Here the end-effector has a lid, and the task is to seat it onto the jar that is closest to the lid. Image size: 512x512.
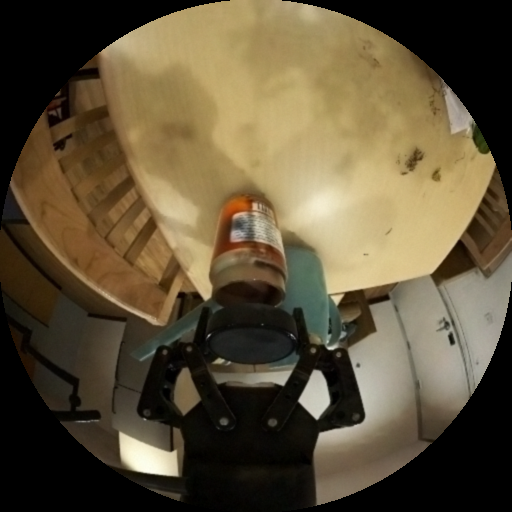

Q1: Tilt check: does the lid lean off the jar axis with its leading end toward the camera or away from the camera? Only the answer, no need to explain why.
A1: Away
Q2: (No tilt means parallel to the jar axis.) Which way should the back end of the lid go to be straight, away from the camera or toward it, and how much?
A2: Away from the camera, 14.6 degrees.
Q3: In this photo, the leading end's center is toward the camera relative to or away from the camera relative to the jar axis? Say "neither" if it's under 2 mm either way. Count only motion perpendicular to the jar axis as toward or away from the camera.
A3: Away
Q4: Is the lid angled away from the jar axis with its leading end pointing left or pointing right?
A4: Right
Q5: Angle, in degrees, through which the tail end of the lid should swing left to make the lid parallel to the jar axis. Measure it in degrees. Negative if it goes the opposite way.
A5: -2.2
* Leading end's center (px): [251, 330]
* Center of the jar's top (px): [248, 299]
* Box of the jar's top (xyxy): [211, 279, 285, 313]
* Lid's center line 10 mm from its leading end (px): [251, 341]
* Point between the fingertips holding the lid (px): [252, 306]
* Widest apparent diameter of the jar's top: 75 px
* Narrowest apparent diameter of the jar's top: 34 px
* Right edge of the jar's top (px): [285, 298]
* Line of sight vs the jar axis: 63.1°
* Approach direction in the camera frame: [-0.03, -0.75, 0.66]
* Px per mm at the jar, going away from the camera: 0.5
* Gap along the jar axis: 28 mm
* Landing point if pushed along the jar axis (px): [251, 301]
